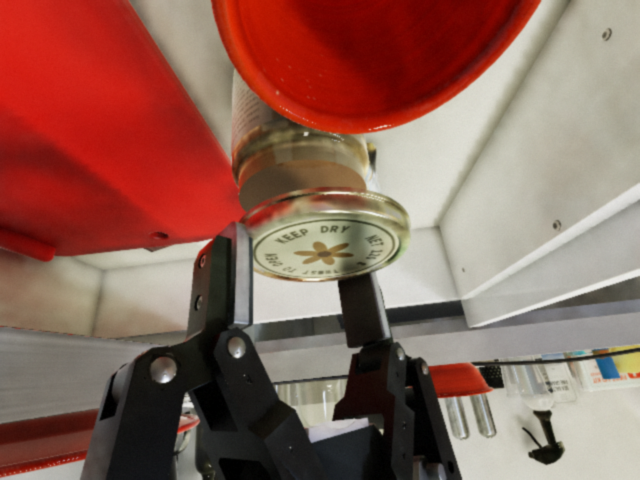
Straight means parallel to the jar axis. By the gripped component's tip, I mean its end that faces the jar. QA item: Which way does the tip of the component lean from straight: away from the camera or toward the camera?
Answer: The tip leans 3.1° away from the camera.
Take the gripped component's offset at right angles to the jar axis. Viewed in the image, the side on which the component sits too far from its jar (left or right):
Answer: Right
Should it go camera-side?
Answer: No.
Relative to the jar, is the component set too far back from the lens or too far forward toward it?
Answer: Too far forward toward the lens, 19.3 mm.
